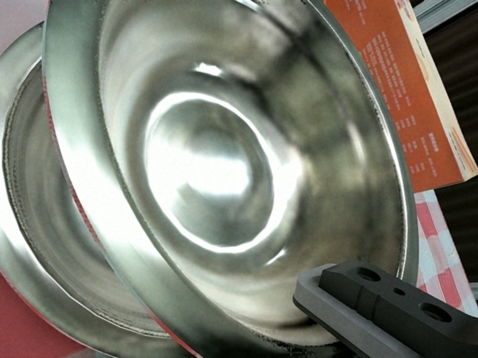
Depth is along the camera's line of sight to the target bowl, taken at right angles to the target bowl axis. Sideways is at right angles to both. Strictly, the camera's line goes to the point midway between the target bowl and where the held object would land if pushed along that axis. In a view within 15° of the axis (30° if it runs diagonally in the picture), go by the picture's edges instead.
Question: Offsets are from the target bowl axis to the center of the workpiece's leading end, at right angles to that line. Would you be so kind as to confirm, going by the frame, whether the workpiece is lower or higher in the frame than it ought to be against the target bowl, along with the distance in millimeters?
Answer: Lower, 5.5 mm
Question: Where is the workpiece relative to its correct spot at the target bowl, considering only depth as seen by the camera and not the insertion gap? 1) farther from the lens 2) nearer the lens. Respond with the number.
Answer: 1
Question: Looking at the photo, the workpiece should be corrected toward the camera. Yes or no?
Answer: Yes
